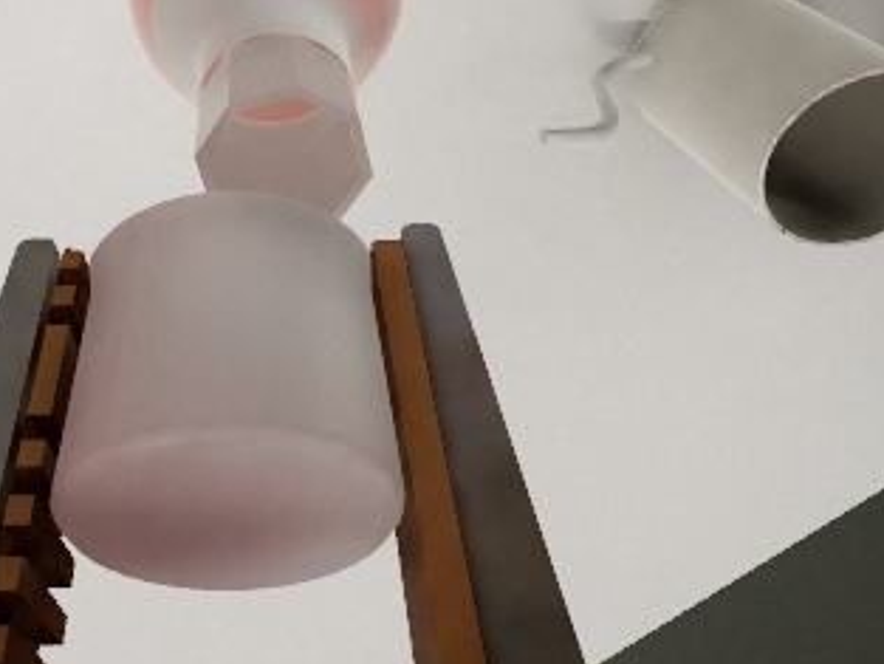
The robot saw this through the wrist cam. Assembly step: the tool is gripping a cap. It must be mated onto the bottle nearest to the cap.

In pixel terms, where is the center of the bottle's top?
(284, 166)
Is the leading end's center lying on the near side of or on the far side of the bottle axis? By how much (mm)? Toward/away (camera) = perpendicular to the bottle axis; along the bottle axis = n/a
1.4 mm to the far side
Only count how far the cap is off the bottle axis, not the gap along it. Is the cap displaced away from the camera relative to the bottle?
Yes
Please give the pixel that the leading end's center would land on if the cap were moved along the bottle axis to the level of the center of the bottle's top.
(232, 178)
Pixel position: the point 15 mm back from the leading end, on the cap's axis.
(230, 434)
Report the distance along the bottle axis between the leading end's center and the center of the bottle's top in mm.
22.2 mm
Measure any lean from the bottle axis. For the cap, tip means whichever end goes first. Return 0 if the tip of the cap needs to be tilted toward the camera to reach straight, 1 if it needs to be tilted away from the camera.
1
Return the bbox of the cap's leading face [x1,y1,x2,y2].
[86, 190, 378, 375]
